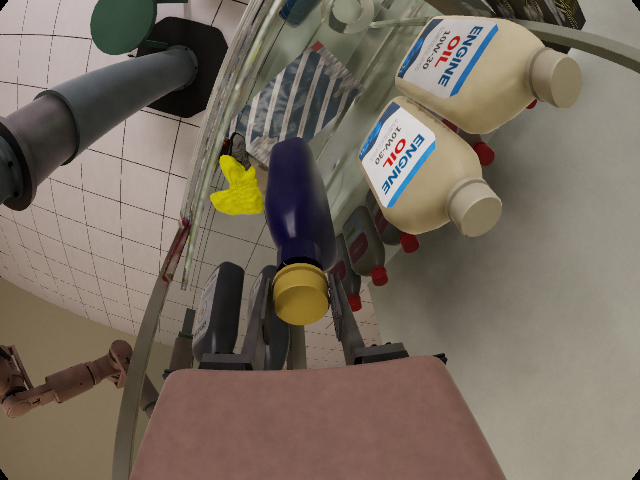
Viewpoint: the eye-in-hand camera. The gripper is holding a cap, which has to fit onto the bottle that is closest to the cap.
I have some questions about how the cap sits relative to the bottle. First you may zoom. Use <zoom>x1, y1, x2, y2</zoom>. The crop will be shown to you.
<zoom>250, 230, 350, 330</zoom>
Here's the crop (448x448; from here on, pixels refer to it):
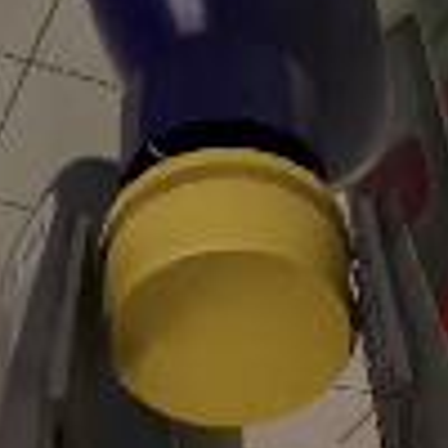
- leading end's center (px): x=225, y=253
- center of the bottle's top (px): x=223, y=190
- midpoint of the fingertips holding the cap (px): x=226, y=263
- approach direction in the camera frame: [-0.09, -0.67, 0.74]
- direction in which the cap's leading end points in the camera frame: [-0.09, -0.47, 0.88]
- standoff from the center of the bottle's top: 15 mm
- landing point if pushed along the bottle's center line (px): x=222, y=190
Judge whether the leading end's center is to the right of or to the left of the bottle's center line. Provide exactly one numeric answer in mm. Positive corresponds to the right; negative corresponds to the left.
0
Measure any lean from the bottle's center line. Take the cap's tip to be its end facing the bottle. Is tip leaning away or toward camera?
away
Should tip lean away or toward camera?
toward
